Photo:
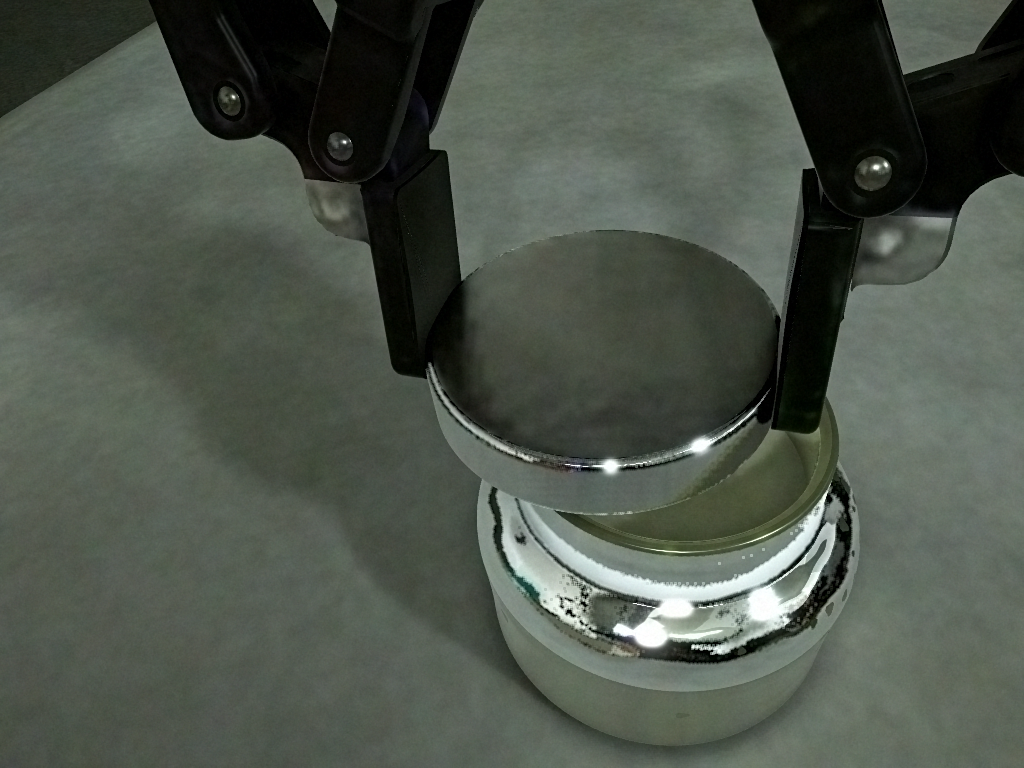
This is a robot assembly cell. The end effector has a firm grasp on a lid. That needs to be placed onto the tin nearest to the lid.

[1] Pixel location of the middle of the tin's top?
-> [669, 414]
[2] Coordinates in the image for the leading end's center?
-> [601, 377]
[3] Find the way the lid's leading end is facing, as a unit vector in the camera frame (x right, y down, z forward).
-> [0.10, 0.71, 0.70]
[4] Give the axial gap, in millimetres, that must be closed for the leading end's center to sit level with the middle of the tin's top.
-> 6 mm
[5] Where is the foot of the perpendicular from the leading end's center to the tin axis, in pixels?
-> [671, 393]
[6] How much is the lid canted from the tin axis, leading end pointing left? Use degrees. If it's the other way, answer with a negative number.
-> -1
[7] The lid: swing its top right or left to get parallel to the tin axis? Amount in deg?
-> 1° right
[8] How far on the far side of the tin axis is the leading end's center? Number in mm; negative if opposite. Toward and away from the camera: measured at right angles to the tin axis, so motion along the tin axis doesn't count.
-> 3
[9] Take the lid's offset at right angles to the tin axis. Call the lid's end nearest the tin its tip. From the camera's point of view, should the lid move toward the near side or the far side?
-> Toward the near side.
